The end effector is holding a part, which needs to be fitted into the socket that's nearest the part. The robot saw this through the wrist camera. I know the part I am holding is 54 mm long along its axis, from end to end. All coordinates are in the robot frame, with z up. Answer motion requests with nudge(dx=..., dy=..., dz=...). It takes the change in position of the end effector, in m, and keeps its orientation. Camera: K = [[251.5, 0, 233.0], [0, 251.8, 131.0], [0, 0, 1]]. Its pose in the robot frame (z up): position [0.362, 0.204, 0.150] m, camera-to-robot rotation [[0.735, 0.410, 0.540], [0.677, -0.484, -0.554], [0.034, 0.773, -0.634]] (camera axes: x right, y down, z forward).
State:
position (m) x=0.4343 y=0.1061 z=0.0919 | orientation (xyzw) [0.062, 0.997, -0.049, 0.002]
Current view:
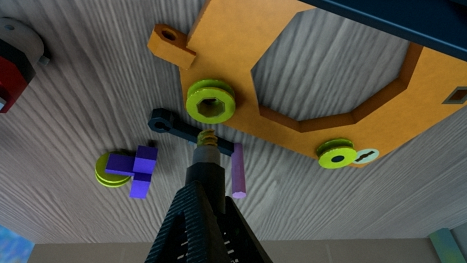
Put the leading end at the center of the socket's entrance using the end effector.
nudge(dx=0.0029, dy=-0.0014, dz=-0.0244)
